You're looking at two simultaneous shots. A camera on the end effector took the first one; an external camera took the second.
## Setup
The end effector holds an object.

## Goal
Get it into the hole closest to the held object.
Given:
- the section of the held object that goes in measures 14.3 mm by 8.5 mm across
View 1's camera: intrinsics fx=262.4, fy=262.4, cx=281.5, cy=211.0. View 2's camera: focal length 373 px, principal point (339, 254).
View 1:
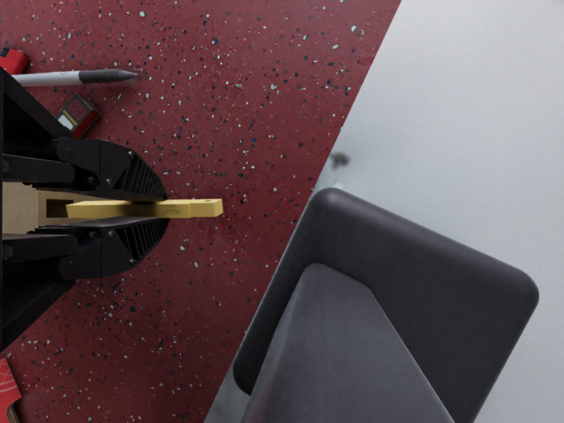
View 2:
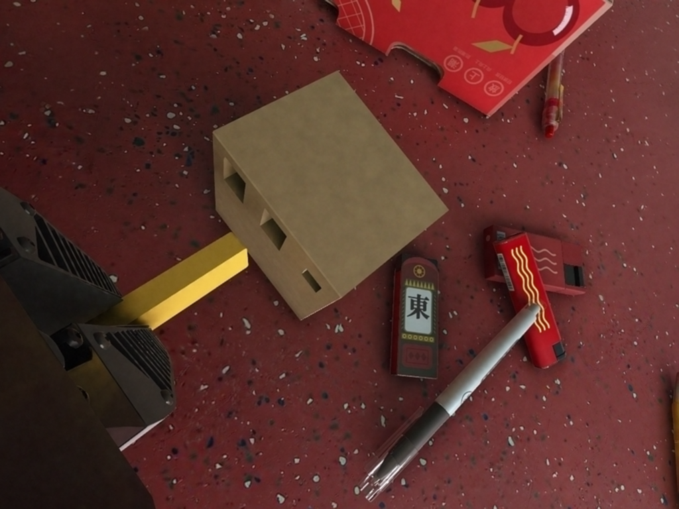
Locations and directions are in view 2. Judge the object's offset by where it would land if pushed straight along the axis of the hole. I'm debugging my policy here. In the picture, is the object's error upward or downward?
Upward
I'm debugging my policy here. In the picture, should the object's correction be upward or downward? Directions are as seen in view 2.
Downward
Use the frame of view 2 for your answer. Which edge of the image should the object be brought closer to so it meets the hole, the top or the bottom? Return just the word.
bottom
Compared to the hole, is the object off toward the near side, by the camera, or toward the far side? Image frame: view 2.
Toward the near side, 1.6 mm.
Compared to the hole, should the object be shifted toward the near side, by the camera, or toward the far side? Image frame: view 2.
Toward the far side, 1.6 mm.
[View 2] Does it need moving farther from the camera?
Yes.
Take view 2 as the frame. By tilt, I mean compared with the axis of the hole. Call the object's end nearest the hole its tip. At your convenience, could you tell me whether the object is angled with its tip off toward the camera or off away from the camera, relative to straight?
Away
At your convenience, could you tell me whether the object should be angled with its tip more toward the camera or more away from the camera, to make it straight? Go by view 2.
Toward
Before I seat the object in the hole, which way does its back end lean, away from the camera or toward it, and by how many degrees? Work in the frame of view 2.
Toward the camera, by 3 degrees.
